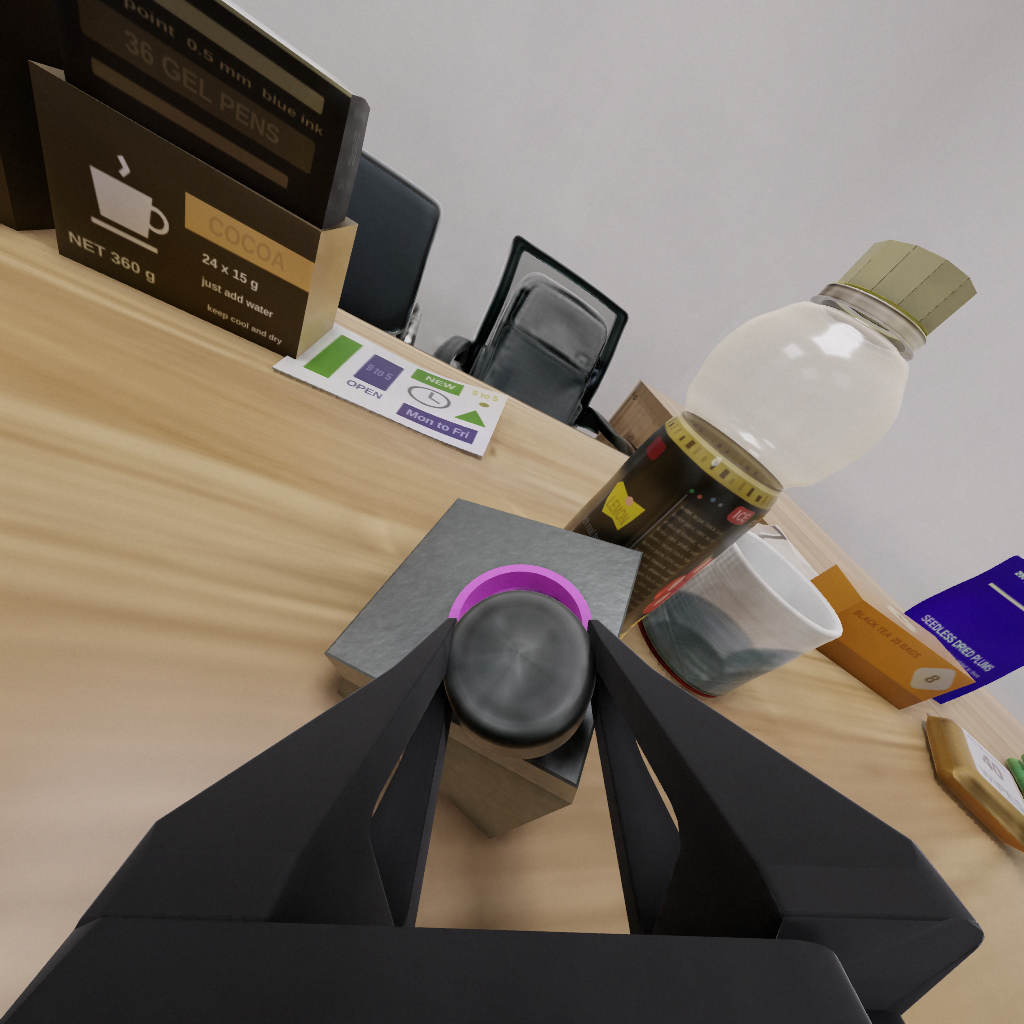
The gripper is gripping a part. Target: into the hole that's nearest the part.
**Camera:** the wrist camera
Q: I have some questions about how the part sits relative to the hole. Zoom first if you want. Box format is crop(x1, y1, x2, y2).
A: crop(160, 420, 750, 1010)
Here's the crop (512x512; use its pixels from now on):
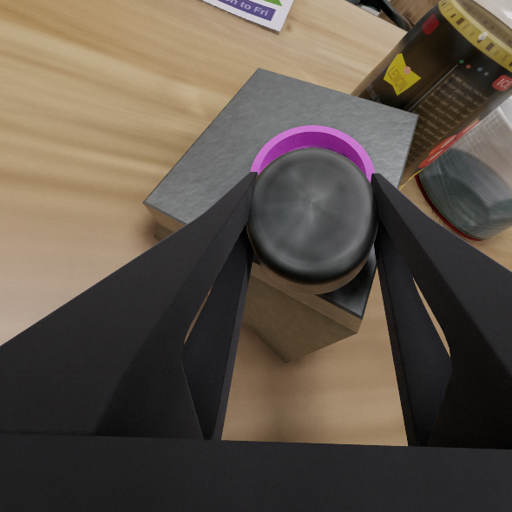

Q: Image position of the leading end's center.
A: x=312, y=222

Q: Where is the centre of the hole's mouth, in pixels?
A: x=311, y=174

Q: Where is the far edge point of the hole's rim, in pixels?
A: x=309, y=131

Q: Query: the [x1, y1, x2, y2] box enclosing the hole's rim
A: [257, 131, 366, 229]

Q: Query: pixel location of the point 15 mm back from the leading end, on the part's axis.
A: x=311, y=206

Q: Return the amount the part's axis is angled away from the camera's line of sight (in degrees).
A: 19°

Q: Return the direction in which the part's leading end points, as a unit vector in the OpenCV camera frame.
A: [0.02, 0.68, 0.74]

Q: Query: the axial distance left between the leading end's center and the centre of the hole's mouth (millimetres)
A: 12.1 mm

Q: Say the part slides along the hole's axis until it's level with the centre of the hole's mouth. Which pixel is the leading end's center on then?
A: x=312, y=236

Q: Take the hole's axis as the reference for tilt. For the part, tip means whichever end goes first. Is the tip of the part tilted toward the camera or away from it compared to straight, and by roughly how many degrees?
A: Away from the camera, 4°

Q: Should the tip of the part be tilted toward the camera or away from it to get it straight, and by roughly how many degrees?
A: Toward the camera, 4°

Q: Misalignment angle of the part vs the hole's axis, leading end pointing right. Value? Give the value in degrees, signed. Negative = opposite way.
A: -1

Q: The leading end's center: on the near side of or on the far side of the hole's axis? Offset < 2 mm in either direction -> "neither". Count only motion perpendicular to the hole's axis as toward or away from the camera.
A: near side

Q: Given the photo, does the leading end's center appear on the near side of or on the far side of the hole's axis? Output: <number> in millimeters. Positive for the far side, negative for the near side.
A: -25.7

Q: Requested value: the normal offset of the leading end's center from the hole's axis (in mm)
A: 25.7 mm
